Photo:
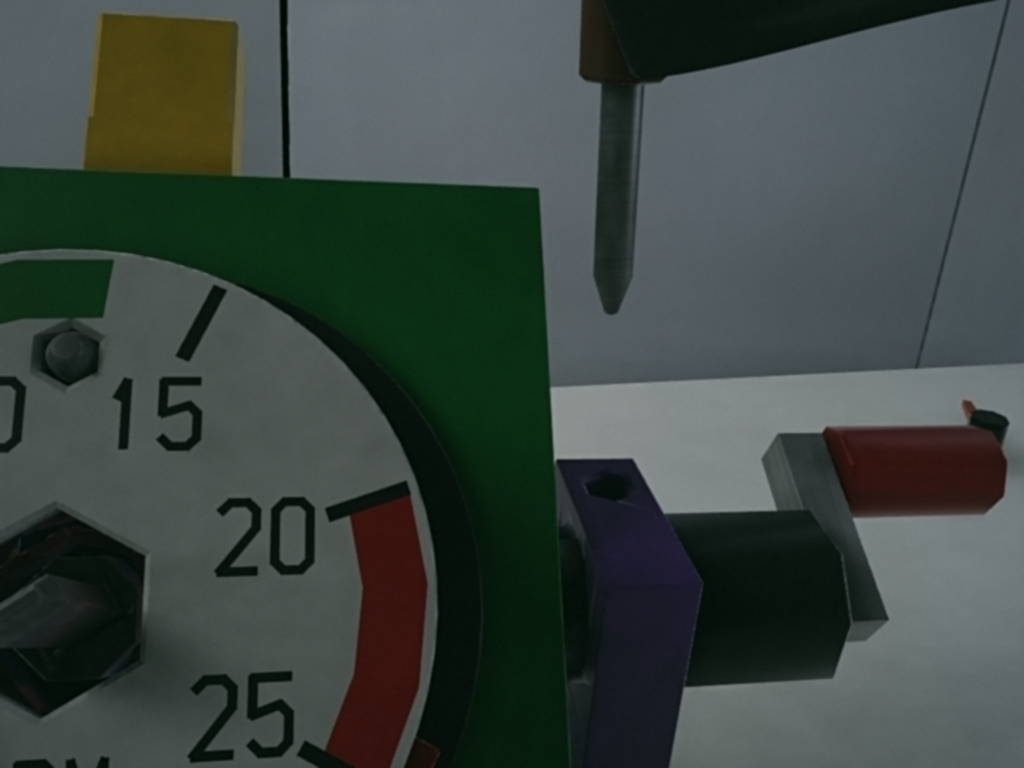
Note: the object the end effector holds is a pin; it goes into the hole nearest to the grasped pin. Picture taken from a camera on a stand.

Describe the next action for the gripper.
Tilt the pin's rear end 4 deg right, pivoting on its lower end. Shift the pin 3 mm right. Then slide it straight in.
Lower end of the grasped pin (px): (611,313)
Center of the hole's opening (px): (608,485)
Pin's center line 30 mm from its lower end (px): (621,111)
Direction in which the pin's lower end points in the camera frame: [-0.01, 0.92, 0.39]
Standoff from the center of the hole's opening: 29 mm
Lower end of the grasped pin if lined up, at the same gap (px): (629,316)
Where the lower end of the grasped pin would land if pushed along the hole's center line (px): (591,482)
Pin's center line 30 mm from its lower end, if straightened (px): (634,111)
